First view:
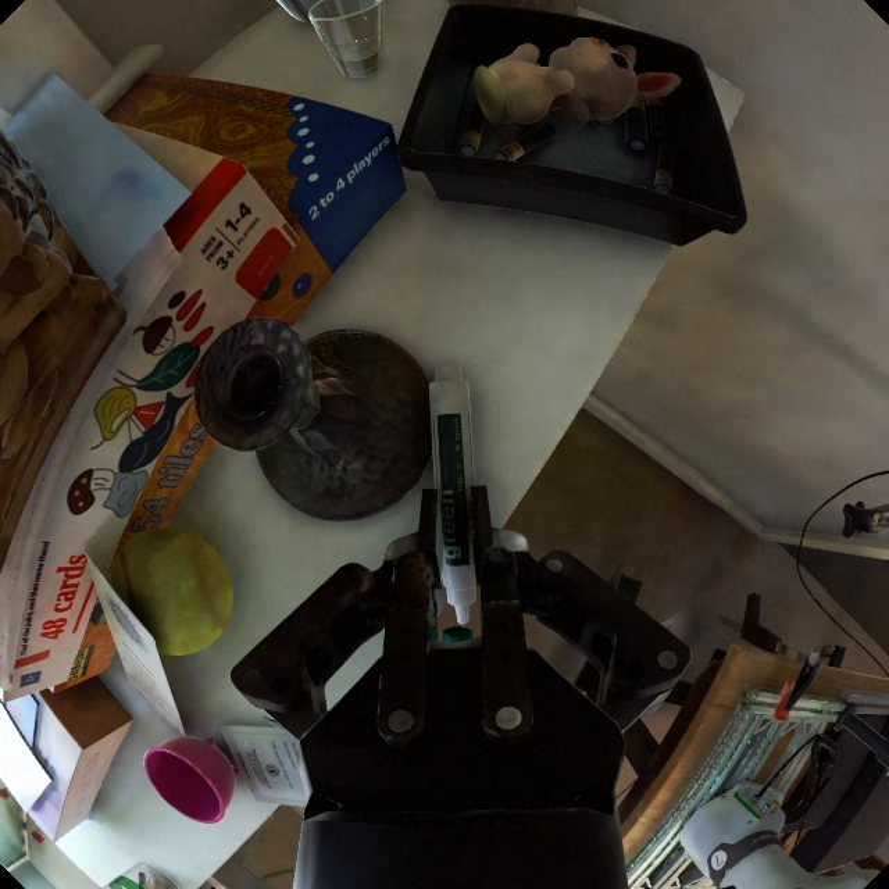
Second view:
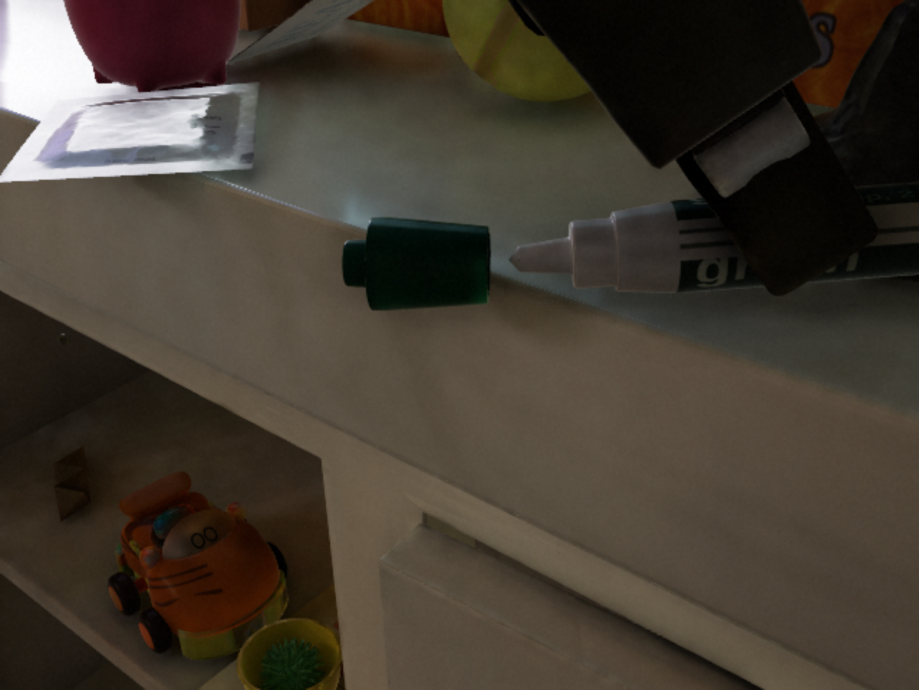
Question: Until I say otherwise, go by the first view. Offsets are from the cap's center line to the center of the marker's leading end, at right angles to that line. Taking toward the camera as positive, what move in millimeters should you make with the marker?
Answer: -2.6 mm
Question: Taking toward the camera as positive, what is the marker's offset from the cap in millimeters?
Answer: 2.6 mm
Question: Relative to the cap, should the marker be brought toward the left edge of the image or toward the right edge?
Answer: It should be brought toward the left edge.
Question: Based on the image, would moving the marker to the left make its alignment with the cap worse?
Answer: No
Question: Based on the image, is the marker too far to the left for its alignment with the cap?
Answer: No
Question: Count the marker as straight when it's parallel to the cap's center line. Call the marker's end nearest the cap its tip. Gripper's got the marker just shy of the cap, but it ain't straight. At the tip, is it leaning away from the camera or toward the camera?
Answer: Away
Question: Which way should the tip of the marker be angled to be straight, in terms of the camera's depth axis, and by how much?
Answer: Toward the camera, 4°
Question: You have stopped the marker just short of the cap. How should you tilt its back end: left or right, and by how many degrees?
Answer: Right, 4°
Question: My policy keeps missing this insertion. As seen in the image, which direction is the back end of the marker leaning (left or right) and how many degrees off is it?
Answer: Left, 4 degrees
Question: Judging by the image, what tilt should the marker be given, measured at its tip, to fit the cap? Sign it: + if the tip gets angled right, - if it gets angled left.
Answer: -4°
